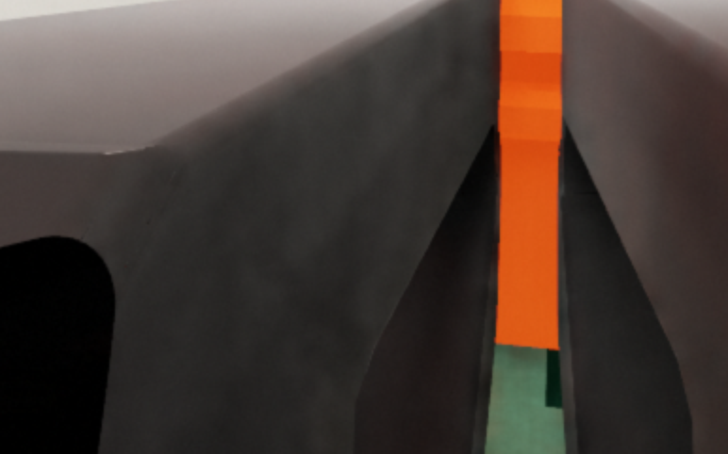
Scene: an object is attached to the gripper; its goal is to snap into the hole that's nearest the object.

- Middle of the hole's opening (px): (600, 366)
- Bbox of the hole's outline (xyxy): [545, 319, 659, 419]
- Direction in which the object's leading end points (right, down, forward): [0.04, 0.90, 0.43]
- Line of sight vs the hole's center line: 55 degrees
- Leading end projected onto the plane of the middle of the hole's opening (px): (528, 360)
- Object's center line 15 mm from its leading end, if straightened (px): (548, 167)
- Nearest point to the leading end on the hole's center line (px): (603, 346)
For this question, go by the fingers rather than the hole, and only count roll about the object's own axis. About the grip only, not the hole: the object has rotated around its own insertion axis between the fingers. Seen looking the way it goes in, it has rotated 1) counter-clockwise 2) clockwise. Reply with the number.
2
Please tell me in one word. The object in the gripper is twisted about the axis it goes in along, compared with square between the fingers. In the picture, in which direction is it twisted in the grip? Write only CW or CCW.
CW
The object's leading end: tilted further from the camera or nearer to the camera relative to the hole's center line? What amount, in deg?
1 degree further
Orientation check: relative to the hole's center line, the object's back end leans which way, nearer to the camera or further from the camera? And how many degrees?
1 degree nearer
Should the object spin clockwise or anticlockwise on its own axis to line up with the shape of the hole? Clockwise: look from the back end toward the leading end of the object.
Anticlockwise
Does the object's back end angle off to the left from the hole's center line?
Yes
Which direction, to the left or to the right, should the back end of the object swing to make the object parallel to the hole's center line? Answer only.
Right
